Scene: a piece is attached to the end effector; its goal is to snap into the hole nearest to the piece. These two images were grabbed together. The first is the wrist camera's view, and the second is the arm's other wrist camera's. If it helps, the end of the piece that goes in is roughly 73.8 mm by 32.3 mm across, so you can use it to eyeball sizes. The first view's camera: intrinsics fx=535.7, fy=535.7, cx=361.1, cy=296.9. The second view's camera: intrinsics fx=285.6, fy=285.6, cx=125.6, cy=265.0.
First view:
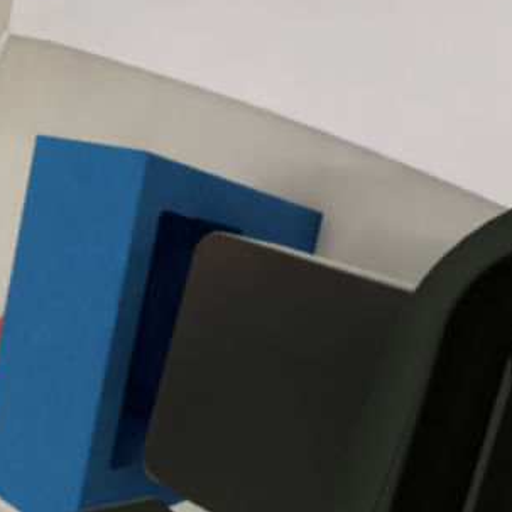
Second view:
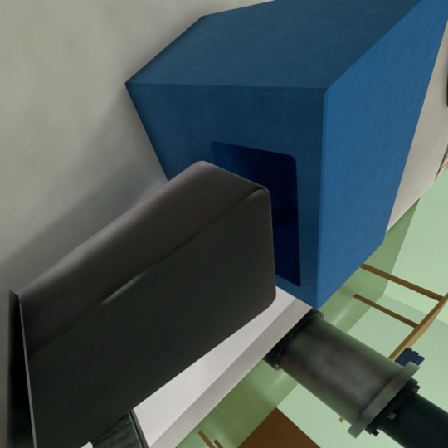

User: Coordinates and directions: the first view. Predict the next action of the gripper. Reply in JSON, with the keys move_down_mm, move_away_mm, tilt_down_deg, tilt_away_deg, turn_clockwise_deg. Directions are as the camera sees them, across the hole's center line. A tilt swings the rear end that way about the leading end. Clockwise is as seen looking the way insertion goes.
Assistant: {"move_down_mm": 0.1, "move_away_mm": 0.2, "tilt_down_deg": -1, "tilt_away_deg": -8, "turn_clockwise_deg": 0}
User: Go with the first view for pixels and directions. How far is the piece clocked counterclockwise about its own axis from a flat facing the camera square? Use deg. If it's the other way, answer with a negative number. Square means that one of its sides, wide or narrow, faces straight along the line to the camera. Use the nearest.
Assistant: 18
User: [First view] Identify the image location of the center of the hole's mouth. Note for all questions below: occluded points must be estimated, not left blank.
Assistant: (181, 341)
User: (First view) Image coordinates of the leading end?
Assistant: (201, 347)
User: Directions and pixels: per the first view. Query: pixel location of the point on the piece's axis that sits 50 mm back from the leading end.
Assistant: (345, 406)
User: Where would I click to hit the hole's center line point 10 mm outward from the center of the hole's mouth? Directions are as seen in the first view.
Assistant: (204, 349)
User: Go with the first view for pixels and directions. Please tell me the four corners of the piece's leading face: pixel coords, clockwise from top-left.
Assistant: (195, 235), (257, 247), (205, 438), (136, 464)
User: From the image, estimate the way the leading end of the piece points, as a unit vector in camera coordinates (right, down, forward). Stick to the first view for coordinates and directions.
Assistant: [-0.89, -0.29, 0.34]
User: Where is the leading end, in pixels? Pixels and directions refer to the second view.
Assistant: (246, 235)
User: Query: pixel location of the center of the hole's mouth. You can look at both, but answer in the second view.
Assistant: (259, 221)
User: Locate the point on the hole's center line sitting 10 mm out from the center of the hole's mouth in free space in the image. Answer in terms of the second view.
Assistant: (243, 237)
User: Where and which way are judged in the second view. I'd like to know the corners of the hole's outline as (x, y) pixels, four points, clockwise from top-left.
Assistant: (208, 137), (295, 156), (300, 288), (241, 255)
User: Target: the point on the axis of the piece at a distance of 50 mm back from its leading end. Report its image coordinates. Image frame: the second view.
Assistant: (153, 303)
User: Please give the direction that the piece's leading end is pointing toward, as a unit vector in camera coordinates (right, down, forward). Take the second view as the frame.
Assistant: [0.81, -0.58, 0.04]
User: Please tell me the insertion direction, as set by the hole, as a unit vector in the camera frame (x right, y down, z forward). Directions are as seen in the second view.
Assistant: [0.73, -0.68, 0.08]
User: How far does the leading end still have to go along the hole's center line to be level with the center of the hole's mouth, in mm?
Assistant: 8.5 mm
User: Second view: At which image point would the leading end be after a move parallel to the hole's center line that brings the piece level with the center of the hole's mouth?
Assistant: (260, 222)
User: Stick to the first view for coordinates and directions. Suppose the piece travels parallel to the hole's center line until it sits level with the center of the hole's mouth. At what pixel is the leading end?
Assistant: (181, 340)
